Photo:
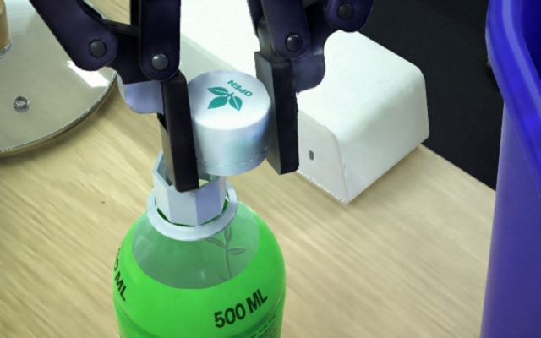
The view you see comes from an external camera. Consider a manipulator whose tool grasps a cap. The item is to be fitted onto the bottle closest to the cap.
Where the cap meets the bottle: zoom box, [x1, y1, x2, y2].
[110, 20, 360, 270]
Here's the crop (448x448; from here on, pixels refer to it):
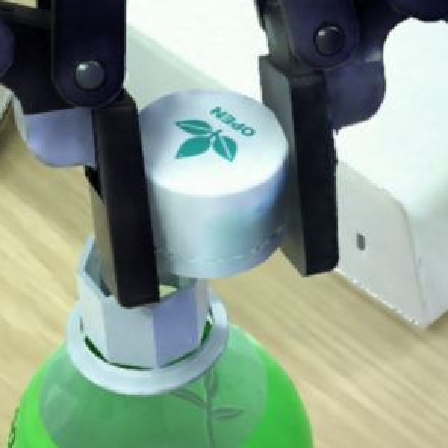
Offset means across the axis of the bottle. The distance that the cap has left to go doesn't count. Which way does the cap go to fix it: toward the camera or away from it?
Toward the camera, 2 mm.
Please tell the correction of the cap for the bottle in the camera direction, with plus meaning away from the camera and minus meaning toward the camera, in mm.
-2 mm
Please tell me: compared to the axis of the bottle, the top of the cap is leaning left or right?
Right
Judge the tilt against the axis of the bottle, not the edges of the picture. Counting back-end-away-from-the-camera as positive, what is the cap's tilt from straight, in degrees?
2 degrees
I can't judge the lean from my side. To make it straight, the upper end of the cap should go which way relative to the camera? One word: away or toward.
toward
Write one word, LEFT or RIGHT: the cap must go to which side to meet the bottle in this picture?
LEFT
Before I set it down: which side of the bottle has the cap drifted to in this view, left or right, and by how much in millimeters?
Right, 13 millimeters
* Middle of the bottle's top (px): (140, 261)
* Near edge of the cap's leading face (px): (212, 280)
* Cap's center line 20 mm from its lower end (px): (207, 141)
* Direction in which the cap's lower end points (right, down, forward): [-0.04, 0.72, 0.70]
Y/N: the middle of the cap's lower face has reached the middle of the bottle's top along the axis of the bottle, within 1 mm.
No
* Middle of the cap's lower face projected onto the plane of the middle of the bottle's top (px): (208, 249)
